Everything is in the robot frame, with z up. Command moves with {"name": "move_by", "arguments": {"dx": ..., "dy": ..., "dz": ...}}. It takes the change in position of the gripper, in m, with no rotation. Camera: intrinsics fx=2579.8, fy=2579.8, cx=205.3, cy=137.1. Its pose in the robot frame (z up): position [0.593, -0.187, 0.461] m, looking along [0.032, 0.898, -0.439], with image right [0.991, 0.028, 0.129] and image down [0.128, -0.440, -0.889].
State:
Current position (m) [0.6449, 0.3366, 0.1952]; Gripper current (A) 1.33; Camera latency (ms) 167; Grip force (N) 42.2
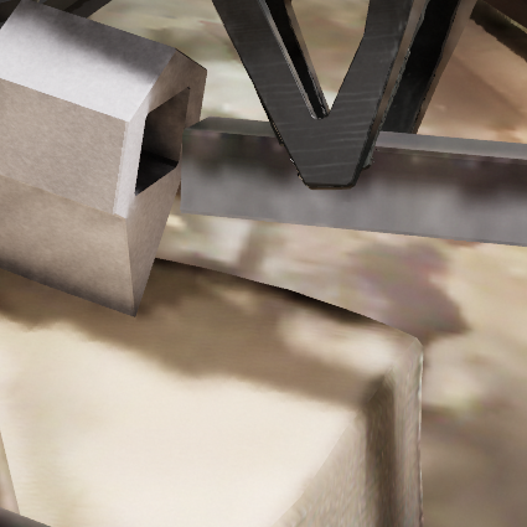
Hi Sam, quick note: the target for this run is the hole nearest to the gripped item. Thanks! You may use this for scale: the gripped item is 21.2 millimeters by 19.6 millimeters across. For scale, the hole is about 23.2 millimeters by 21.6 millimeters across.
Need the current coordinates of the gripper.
[0.6449, 0.3366, 0.1952]
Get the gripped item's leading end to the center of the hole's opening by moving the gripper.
{"name": "move_by", "arguments": {"dx": -0.0082, "dy": 0.0096, "dz": 0.0001}}
